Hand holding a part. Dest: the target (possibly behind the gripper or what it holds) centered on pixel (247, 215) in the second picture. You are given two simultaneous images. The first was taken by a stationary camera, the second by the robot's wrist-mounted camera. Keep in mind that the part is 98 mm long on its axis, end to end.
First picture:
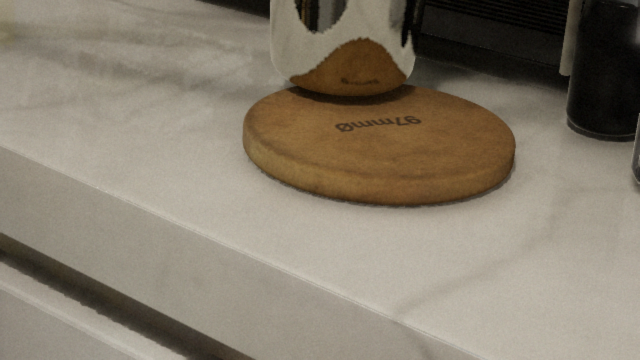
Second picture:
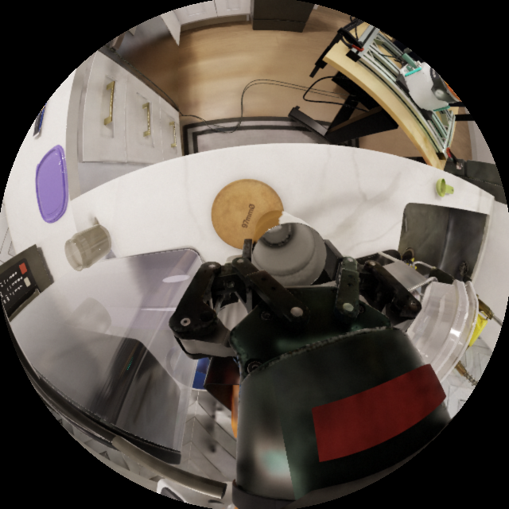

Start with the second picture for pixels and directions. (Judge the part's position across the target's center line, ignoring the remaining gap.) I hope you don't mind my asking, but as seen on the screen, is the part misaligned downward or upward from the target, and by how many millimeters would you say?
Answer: Downward, 18.2 mm
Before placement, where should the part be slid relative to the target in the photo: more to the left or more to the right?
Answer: It should be slid more to the left.
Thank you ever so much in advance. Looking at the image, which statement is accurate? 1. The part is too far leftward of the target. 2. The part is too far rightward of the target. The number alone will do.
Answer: 2
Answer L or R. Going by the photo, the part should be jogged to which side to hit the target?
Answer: L
